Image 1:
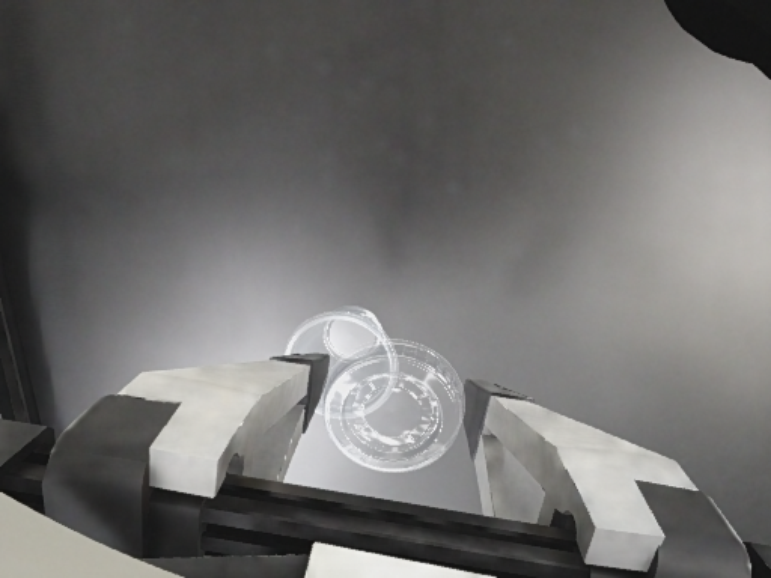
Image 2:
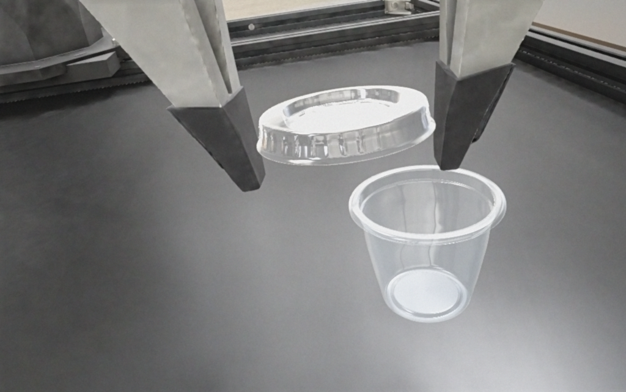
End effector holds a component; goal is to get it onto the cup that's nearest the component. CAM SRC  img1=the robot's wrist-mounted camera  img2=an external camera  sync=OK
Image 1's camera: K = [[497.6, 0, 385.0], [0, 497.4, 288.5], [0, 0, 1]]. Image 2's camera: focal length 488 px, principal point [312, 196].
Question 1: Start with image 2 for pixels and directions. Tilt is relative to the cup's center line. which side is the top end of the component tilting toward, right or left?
left

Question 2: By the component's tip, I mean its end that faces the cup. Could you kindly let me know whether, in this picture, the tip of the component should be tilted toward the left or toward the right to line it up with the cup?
The tip should be tilted toward the left.

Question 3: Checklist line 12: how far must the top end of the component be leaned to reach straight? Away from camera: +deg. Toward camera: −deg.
-4°

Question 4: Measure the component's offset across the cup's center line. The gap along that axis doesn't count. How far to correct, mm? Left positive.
-20.8 mm

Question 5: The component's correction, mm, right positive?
20.8 mm

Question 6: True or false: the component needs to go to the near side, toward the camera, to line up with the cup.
False
